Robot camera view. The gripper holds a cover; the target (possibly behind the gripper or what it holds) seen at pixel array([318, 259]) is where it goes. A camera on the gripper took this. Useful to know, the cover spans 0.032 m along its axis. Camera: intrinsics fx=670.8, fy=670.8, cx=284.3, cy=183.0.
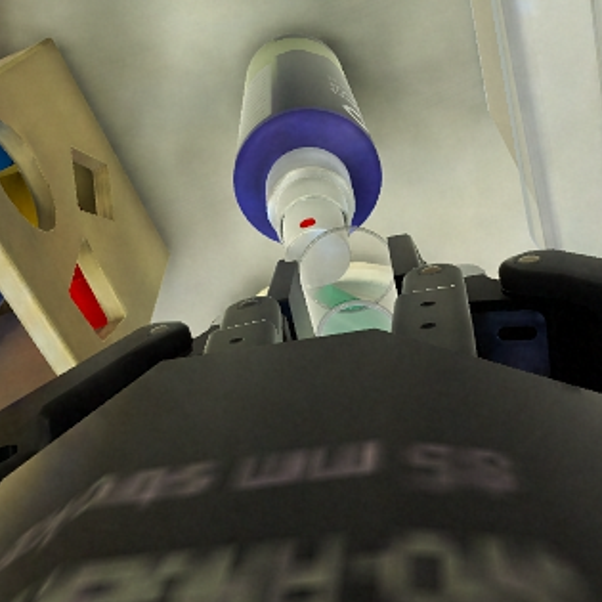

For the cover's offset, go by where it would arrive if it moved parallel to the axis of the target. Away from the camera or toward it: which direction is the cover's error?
Away from the camera.

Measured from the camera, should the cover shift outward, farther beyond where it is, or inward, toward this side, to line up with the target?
Inward

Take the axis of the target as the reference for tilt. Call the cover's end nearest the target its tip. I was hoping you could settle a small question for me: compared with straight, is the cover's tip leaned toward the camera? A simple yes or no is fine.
No

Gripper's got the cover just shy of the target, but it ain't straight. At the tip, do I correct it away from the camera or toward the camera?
Toward

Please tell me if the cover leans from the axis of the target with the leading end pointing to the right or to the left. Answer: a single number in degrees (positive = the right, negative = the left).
1.5

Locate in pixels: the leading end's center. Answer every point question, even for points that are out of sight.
(347, 269)

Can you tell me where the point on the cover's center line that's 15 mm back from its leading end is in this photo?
(352, 299)

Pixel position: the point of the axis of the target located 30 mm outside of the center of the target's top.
(326, 325)

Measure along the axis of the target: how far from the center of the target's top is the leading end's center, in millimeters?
0.8 mm

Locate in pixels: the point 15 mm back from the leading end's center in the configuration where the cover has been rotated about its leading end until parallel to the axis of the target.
(354, 300)

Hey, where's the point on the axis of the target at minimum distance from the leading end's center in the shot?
(318, 260)

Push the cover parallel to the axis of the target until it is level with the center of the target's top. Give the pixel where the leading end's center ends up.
(347, 268)

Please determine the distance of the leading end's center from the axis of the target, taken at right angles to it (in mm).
8.4
